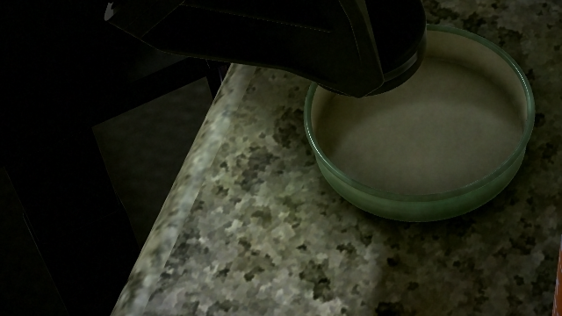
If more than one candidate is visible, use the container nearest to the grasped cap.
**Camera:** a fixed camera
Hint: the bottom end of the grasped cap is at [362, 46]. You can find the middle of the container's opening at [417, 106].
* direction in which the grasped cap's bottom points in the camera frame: [0.12, 0.56, 0.82]
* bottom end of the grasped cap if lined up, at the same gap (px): [416, 65]
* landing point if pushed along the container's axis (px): [366, 87]
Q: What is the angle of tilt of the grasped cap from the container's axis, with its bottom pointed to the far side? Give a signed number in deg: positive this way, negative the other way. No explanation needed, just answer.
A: 4
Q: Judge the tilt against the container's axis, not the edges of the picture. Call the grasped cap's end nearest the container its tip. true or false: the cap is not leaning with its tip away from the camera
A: false
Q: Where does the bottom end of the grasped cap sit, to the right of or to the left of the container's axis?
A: left
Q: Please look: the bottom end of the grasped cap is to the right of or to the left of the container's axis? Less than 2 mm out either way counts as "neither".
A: left
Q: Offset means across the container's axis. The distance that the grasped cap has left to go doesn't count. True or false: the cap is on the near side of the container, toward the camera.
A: False
